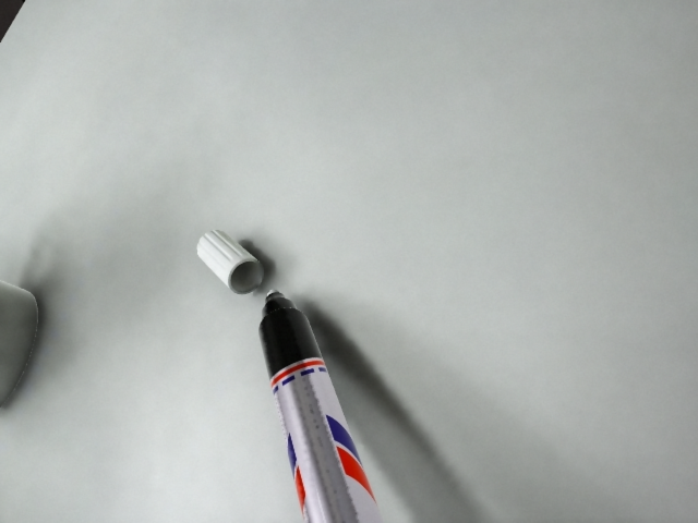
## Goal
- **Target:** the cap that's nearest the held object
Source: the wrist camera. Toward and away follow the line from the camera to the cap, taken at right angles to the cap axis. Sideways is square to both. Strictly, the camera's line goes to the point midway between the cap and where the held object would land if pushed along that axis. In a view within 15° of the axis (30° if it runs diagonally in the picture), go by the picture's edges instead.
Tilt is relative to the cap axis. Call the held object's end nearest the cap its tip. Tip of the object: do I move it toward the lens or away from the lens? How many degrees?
Toward the lens, 10°
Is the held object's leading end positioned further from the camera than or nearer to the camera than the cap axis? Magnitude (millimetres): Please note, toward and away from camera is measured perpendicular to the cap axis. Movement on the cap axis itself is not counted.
further, 0.7 mm
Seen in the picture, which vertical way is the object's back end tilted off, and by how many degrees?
Down, 16°
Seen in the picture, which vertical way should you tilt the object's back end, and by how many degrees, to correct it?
Up, 16°
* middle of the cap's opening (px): (246,277)
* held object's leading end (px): (272,291)
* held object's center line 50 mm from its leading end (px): (303,393)
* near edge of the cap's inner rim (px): (236,267)
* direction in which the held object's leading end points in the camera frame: [-0.26, -0.48, 0.84]
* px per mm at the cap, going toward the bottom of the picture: 3.0
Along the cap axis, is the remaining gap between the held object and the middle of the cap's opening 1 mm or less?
no
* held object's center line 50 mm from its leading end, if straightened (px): (362,373)
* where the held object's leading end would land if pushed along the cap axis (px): (252,273)
